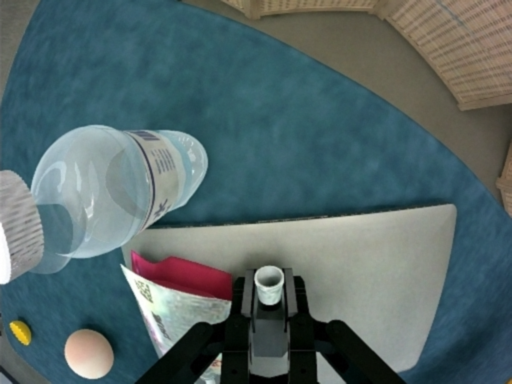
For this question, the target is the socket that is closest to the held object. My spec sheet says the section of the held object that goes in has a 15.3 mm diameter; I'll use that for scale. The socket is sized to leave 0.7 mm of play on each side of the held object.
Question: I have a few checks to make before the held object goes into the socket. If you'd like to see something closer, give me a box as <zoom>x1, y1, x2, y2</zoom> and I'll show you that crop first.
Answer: <zoom>210, 230, 310, 330</zoom>
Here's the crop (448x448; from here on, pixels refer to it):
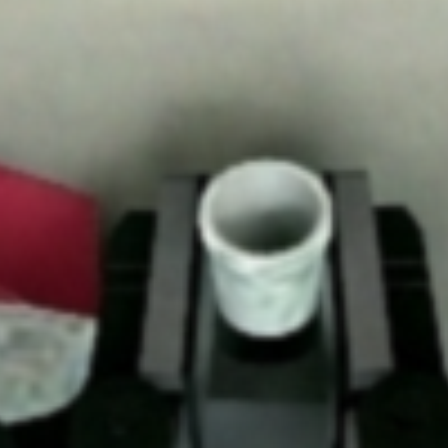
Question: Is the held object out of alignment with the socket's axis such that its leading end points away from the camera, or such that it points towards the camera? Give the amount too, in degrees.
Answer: 22.0° away
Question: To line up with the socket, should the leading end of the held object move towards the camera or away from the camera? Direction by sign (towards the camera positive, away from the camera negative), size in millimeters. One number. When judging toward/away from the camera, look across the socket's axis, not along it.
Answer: -5
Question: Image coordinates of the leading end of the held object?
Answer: (268, 298)
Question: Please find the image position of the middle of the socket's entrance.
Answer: (266, 332)
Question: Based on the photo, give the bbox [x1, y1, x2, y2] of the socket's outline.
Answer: [211, 301, 321, 365]
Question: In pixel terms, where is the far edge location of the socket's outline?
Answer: (266, 301)
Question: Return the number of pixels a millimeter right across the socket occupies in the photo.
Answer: 6.6
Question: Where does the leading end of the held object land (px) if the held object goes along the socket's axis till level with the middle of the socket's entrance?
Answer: (268, 353)
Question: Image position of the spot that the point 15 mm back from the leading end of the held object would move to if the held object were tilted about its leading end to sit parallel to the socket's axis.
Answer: (267, 211)
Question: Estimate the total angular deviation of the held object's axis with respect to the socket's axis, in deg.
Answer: 22.0
